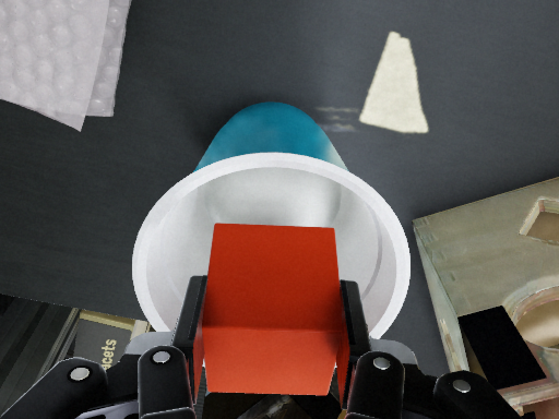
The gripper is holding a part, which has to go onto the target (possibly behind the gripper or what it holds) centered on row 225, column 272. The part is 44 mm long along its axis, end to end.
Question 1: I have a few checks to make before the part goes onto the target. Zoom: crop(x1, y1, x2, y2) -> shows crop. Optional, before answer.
crop(150, 130, 400, 380)
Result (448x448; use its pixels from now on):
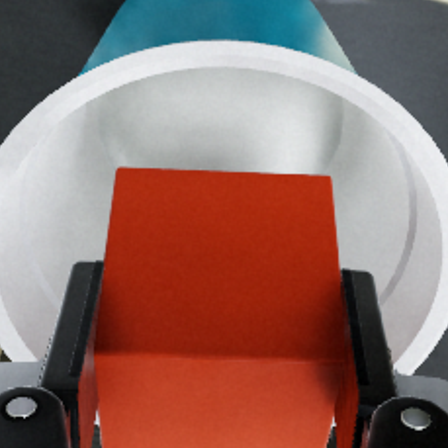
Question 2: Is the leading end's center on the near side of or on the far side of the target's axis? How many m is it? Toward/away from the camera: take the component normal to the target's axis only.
far side, 0.0016 m
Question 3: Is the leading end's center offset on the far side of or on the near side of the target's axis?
far side
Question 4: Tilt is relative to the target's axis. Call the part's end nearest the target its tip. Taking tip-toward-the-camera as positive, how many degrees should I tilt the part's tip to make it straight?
-17 degrees
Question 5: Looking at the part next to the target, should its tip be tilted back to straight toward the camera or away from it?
Its tip should be tilted back away from the camera.
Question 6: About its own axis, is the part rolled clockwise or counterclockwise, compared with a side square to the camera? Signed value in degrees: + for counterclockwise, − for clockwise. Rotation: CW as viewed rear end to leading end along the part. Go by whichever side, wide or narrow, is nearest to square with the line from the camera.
-1
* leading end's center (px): [220, 237]
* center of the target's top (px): [220, 170]
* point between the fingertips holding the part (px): [220, 303]
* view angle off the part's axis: 51°
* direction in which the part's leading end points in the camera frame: [0.01, -0.71, 0.70]
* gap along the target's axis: 0.0262 m
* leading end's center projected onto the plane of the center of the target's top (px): [219, 176]
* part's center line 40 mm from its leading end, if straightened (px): [220, 362]
